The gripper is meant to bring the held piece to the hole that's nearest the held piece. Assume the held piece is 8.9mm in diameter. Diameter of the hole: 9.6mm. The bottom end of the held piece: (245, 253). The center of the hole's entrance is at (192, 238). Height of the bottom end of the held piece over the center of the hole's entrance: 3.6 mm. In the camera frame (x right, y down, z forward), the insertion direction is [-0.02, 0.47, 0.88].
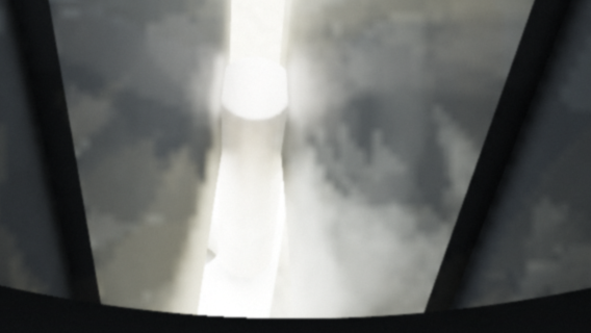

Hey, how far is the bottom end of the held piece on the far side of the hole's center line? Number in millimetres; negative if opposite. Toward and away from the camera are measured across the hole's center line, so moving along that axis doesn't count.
-4.2
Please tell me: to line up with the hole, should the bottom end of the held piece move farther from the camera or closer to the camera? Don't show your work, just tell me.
Farther
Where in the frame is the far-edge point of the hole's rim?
(192, 211)
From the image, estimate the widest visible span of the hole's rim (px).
61
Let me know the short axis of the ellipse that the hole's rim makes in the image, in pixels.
55
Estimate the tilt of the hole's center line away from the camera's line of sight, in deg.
23.7
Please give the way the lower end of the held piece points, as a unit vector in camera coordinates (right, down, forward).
[-0.01, 0.48, 0.88]
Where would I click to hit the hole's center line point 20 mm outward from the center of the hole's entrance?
(188, 184)
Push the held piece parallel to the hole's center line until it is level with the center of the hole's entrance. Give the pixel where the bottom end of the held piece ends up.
(244, 261)
